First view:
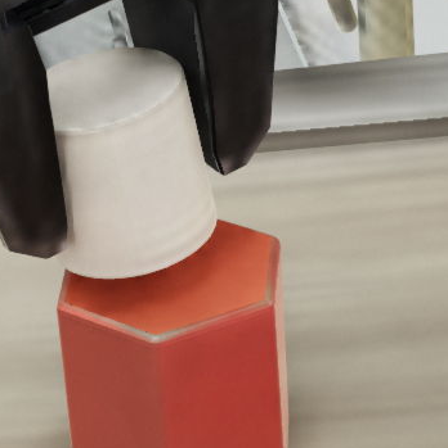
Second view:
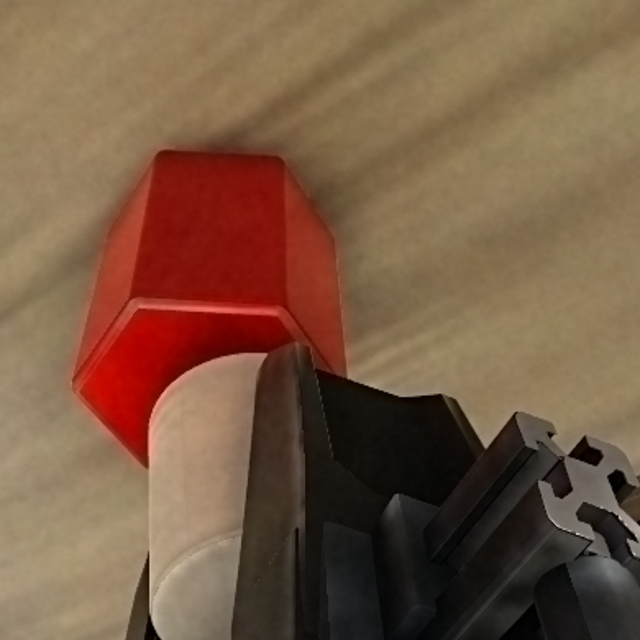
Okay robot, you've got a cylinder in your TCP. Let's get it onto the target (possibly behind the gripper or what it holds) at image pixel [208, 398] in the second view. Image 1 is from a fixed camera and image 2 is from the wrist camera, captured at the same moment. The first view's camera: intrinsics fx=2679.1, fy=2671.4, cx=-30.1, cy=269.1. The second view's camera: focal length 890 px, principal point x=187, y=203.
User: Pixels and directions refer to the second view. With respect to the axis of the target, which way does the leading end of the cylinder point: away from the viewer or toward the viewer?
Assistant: Away

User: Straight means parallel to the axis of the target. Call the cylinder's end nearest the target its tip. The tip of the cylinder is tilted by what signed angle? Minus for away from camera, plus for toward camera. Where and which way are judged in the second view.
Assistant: -4°

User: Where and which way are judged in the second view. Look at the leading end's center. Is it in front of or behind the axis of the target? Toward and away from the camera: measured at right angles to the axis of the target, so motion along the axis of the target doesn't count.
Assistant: In front

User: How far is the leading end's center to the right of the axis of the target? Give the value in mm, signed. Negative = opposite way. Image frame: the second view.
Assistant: +6.0
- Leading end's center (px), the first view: x=135, y=235
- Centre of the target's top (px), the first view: x=169, y=268
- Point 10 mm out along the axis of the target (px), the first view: x=165, y=219
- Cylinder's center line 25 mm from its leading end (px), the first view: x=104, y=109
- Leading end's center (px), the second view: x=247, y=424
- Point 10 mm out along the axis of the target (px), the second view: x=204, y=452
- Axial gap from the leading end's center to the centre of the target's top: 5.4 mm
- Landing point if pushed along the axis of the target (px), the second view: x=248, y=396
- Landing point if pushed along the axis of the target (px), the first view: x=137, y=262
